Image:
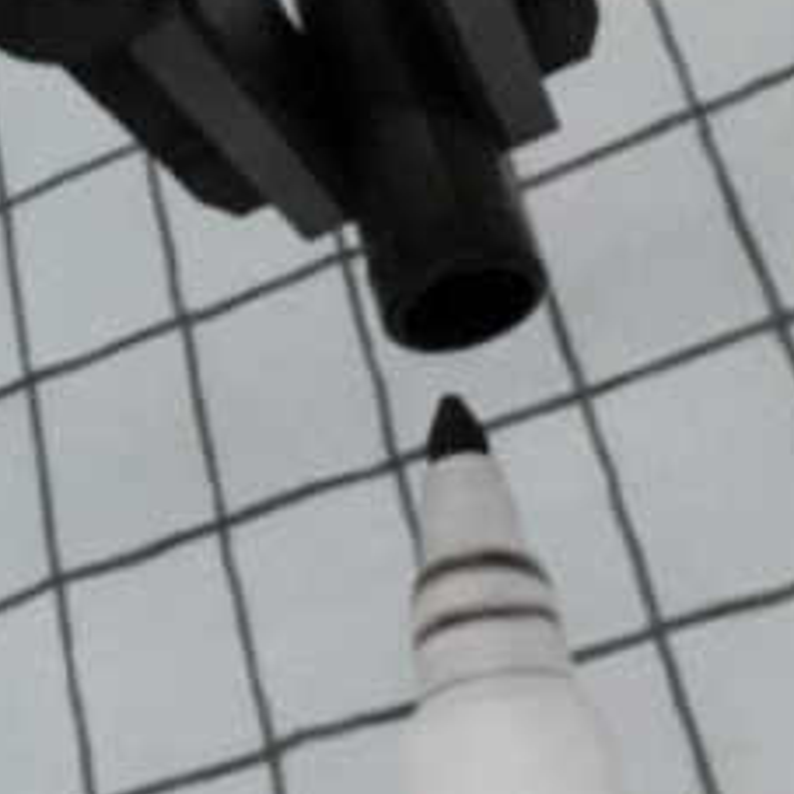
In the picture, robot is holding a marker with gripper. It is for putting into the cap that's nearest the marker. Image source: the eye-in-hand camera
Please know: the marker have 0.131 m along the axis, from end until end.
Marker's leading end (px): (449, 397)
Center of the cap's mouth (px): (467, 309)
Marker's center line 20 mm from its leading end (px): (482, 602)
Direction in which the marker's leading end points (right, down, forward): [-0.12, -0.84, 0.53]
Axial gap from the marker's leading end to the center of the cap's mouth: 10 mm
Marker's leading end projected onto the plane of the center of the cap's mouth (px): (419, 304)
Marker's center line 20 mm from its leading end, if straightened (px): (518, 608)
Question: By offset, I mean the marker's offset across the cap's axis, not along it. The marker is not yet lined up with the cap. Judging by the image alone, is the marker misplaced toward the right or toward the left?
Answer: Toward the left
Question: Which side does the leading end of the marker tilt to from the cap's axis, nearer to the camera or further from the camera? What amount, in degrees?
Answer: Further, 10°
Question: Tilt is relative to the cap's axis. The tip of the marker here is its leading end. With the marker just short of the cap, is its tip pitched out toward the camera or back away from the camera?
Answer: Back away from the camera
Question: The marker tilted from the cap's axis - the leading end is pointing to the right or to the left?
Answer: Right
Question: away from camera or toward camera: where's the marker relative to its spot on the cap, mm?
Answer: toward camera, 4 mm
